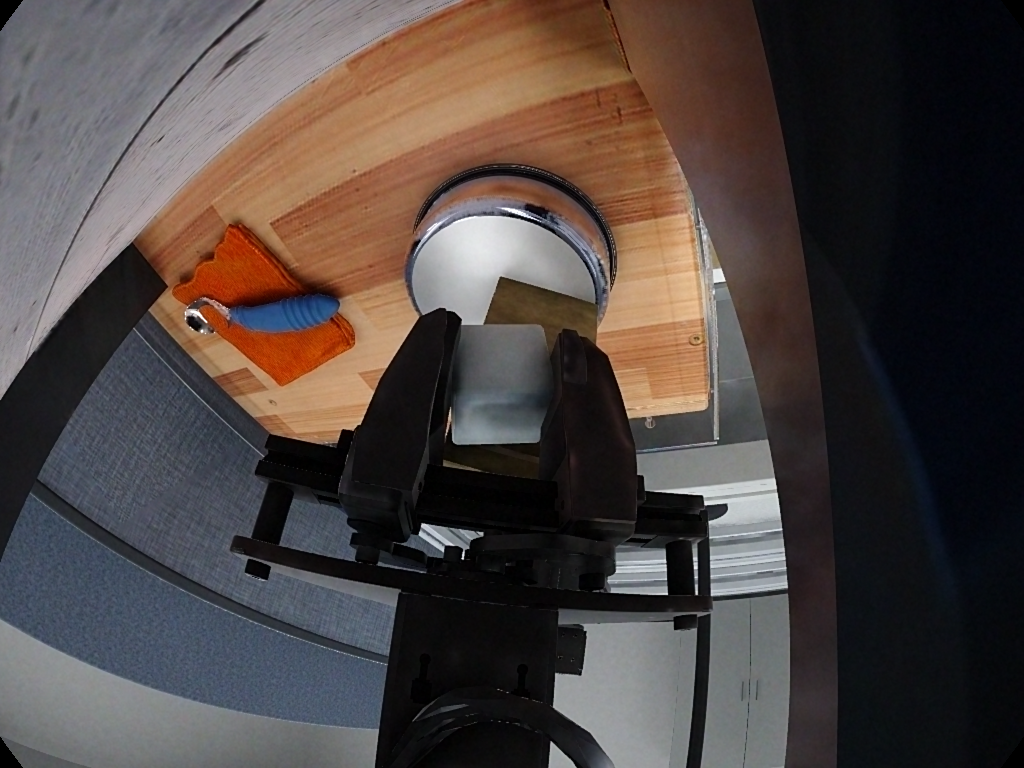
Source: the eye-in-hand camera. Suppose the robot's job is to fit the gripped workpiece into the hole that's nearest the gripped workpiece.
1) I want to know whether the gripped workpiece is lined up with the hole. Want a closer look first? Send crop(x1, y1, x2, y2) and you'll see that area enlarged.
crop(350, 250, 680, 580)
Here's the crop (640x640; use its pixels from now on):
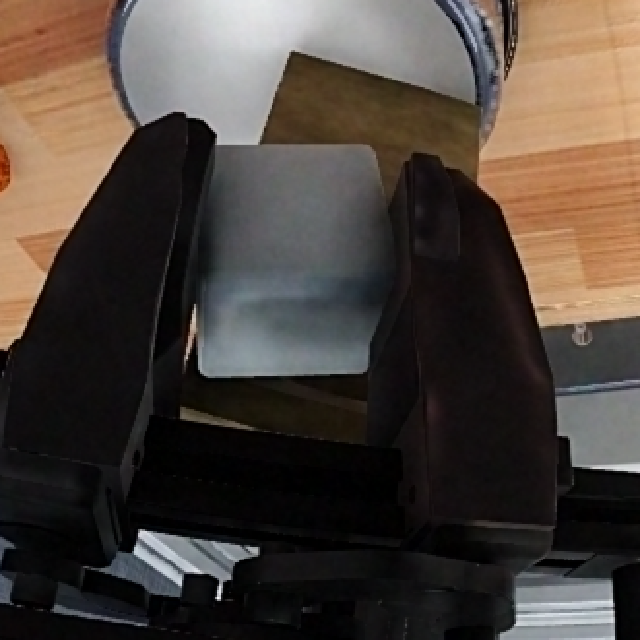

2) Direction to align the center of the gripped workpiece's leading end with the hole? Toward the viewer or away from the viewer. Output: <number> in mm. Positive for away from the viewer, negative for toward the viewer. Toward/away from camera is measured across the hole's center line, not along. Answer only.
4.6

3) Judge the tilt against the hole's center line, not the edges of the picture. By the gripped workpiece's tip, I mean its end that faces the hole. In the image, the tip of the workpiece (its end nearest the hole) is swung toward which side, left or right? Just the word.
right

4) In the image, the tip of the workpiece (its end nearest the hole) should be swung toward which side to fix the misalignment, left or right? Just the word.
left

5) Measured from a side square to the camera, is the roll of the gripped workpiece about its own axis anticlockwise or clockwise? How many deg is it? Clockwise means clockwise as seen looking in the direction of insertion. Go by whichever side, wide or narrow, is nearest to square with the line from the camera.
13 degrees anticlockwise

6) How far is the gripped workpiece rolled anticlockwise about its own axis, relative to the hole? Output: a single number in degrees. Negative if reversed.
17

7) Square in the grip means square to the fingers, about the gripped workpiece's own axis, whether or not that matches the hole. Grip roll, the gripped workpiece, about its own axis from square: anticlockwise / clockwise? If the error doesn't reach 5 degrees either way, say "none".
Anticlockwise
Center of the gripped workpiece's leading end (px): x=276, y=311
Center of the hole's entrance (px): x=338, y=318
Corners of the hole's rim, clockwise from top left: x=270, y=231, x=431, y=278, x=414, y=415, x=231, y=365
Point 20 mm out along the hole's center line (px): x=373, y=240
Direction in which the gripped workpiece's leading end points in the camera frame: [-0.13, 0.60, 0.79]
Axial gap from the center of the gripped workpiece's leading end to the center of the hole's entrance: 2.2 mm
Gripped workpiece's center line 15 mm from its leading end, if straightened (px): x=296, y=251
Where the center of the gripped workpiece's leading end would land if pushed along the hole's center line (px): x=274, y=319
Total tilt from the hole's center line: 5 degrees
